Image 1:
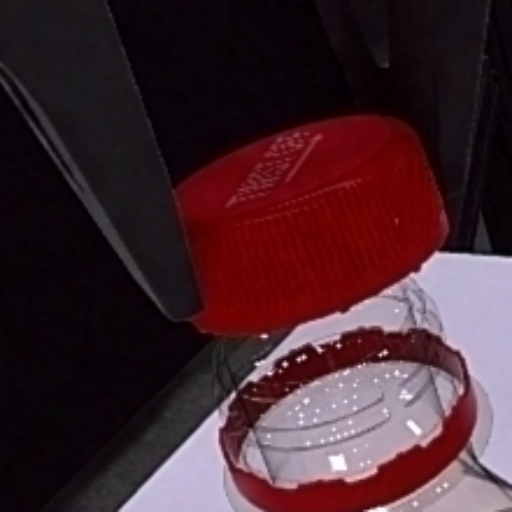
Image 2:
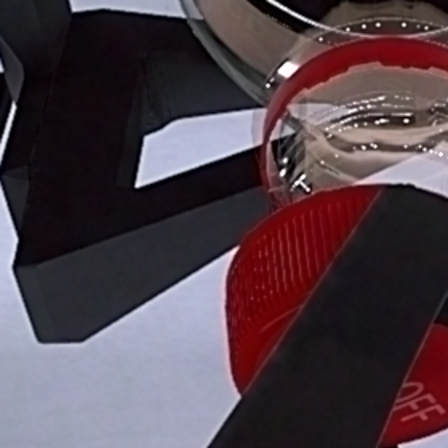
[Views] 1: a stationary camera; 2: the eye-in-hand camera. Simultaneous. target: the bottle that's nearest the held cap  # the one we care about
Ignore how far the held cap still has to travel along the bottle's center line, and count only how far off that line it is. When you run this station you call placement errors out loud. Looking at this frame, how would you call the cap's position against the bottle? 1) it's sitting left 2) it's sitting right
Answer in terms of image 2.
1
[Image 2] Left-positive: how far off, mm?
2.9 mm
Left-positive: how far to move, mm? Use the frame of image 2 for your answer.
-2.9 mm
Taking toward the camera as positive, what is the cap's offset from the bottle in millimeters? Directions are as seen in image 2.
-0.7 mm
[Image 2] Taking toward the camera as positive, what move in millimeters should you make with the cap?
0.7 mm
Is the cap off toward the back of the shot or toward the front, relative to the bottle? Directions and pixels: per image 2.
Toward the back
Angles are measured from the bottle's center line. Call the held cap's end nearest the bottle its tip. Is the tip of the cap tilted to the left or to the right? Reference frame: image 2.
The tip is tilted to the left.
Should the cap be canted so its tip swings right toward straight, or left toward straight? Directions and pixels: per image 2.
Right
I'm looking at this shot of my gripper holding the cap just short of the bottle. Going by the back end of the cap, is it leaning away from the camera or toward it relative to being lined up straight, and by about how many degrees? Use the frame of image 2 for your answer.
Away from the camera, 4°
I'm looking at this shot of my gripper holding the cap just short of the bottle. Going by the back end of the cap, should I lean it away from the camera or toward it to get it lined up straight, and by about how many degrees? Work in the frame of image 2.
Toward the camera, 4°
